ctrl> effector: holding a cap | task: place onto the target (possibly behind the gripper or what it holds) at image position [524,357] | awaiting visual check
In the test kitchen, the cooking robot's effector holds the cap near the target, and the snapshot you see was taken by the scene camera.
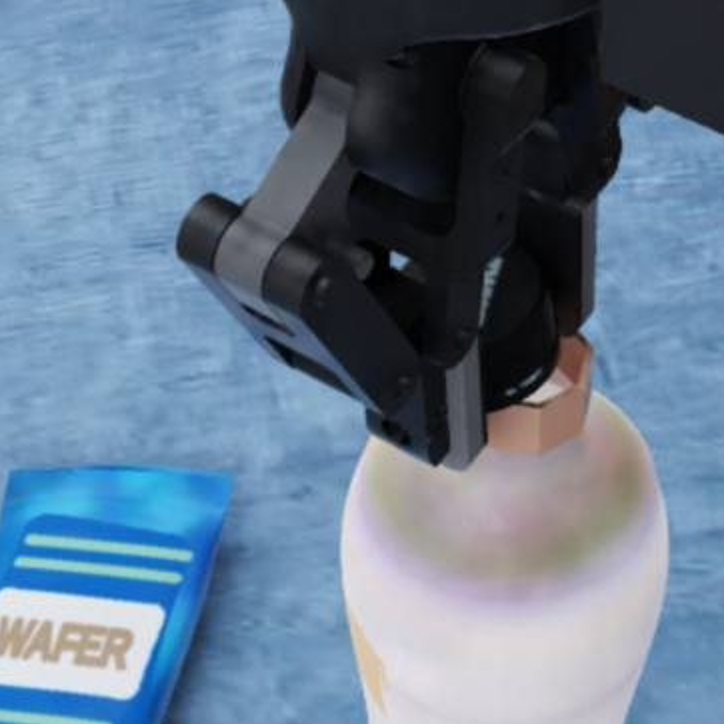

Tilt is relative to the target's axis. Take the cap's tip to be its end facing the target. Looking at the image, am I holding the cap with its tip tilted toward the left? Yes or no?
No
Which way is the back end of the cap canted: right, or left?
It's canted left.
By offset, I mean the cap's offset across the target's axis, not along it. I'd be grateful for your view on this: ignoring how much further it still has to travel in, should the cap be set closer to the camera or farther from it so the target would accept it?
farther
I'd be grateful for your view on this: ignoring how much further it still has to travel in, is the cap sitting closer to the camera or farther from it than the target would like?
closer
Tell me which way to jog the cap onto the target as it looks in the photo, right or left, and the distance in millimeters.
Right, 9.2 millimeters
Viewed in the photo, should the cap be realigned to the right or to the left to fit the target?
Right
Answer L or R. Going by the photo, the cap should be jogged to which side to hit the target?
R
